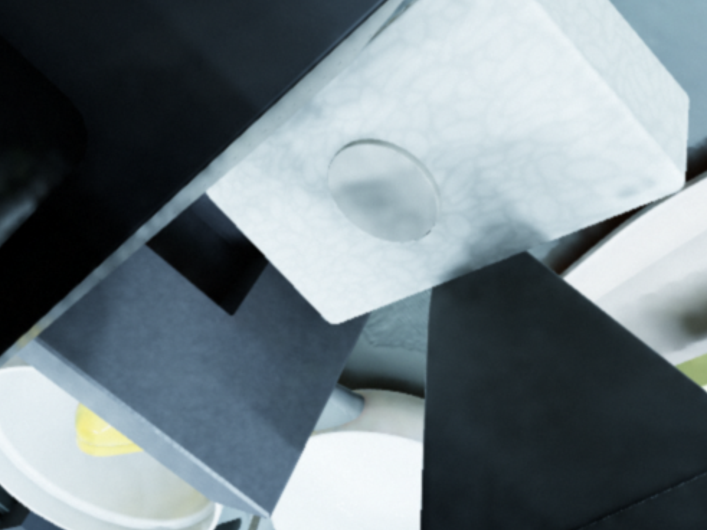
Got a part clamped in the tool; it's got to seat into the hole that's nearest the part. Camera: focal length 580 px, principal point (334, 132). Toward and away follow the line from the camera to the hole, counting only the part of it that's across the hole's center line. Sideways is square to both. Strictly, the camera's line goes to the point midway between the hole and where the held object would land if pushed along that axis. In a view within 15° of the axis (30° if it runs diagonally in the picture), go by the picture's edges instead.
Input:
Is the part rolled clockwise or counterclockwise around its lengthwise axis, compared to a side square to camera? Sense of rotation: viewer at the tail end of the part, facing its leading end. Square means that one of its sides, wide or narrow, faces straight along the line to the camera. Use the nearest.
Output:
counterclockwise
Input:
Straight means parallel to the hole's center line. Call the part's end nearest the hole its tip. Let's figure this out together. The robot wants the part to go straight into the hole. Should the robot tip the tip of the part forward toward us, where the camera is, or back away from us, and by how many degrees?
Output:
Back away from us, 6 degrees.
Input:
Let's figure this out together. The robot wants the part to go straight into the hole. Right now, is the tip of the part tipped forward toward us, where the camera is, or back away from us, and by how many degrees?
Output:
Forward toward us, 6 degrees.
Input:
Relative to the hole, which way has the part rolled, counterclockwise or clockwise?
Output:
clockwise
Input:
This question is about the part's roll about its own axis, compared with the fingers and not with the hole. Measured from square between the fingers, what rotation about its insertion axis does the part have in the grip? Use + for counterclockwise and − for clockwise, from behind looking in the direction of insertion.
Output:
-5°
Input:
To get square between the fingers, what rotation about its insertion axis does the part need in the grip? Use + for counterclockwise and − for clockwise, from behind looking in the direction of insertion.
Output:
5°
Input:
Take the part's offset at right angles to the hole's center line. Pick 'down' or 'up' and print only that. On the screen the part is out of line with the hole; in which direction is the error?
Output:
down
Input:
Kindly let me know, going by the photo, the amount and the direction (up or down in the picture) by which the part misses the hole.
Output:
Down, 9.0 mm
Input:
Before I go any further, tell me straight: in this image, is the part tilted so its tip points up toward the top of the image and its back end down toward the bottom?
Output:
No
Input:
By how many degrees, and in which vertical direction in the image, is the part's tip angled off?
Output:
3° down
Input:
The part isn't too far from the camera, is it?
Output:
Yes, it is.
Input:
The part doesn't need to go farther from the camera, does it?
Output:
No, it doesn't.
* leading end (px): (294, 226)
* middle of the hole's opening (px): (199, 233)
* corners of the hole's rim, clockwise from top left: (168, 152), (277, 248), (232, 317), (109, 214)
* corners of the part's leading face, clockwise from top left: (201, 190), (261, 135), (374, 257), (330, 327)
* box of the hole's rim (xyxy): [109, 152, 277, 317]
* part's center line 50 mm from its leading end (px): (477, 111)
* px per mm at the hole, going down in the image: 4.1
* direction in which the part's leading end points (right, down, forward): [-0.58, 0.45, 0.68]
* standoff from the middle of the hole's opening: 33.4 mm
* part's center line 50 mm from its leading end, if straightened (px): (470, 139)
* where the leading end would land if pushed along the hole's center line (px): (228, 259)
